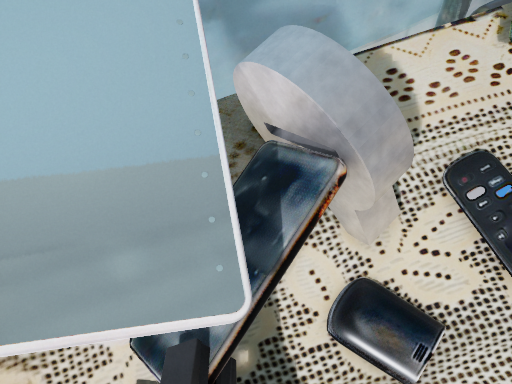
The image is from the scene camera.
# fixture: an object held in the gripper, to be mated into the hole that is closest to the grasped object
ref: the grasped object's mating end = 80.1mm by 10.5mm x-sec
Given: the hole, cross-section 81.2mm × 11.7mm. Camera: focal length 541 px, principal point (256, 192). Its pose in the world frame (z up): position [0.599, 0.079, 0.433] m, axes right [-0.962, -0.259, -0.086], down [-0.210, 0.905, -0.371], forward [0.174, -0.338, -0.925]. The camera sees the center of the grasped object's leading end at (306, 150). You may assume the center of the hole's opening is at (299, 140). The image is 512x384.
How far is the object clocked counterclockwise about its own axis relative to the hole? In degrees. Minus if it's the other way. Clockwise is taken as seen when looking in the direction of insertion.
0
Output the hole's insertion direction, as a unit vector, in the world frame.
[-0.50, -0.86, 0.00]
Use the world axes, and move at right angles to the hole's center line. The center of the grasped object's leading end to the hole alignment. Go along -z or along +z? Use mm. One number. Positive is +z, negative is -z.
-4.3
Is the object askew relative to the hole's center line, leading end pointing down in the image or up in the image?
Up
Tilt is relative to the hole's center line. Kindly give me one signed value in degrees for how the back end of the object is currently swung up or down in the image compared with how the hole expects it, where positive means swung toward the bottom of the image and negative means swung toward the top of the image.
+12°
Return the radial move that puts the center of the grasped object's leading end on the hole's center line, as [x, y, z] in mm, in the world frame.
[8.5, -5.0, -4.3]
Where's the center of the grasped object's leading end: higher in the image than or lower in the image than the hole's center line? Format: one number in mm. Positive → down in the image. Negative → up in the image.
7.9
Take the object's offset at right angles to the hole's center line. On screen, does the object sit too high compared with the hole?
No
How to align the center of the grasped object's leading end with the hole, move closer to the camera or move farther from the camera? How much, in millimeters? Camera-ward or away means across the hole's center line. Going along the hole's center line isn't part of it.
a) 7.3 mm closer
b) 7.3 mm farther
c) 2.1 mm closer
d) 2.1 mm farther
b
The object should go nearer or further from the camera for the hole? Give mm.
Further, 7.3 mm.
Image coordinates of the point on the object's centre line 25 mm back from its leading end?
(285, 181)
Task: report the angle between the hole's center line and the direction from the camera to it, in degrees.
71
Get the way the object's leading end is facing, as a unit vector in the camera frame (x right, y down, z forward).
[0.55, -0.82, 0.16]
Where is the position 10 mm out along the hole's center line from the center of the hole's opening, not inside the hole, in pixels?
(289, 150)
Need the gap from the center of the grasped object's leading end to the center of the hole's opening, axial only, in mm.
3.6
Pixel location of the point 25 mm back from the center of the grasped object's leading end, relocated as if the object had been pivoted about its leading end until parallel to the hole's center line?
(279, 176)
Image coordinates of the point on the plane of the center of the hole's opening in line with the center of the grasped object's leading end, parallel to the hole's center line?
(310, 146)
